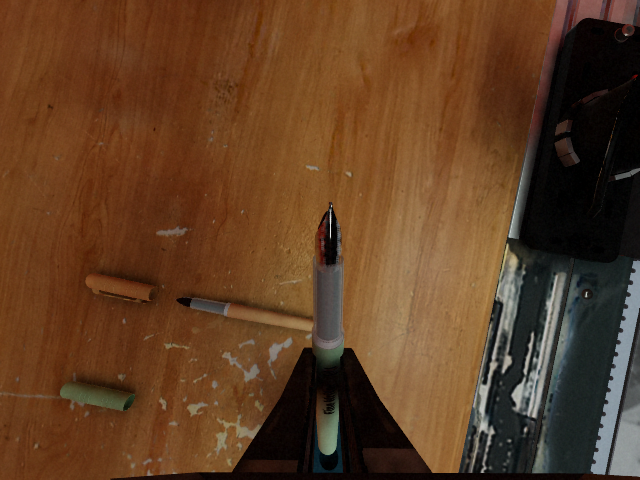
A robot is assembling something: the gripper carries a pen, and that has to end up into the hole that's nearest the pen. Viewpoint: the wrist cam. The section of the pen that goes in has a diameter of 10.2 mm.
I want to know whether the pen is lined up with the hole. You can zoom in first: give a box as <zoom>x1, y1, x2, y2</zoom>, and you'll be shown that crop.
<zoom>280, 380, 380, 480</zoom>
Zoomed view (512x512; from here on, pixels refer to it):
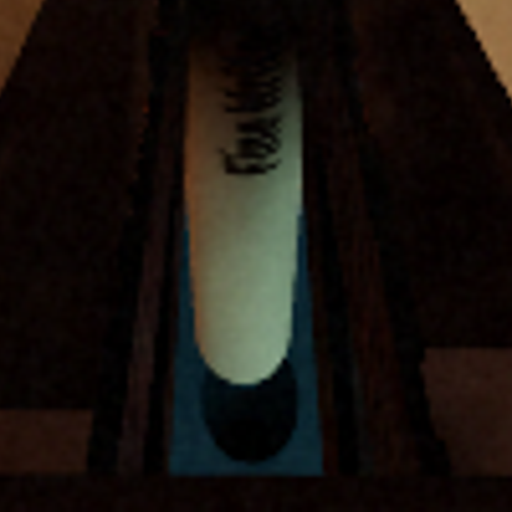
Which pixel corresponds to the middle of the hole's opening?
(250, 398)
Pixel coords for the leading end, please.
(242, 330)
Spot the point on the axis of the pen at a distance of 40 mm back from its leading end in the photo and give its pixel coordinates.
(243, 96)
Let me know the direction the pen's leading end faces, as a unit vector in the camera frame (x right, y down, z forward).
[0.01, 0.89, 0.46]
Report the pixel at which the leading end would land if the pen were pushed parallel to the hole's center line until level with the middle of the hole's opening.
(242, 420)
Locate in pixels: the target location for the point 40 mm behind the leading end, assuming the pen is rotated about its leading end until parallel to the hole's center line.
(243, 136)
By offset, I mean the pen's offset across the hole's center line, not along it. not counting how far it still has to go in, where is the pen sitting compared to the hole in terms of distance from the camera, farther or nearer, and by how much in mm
nearer, 2 mm
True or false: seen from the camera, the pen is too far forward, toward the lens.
True
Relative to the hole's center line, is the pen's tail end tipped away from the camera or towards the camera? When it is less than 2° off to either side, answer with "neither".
away
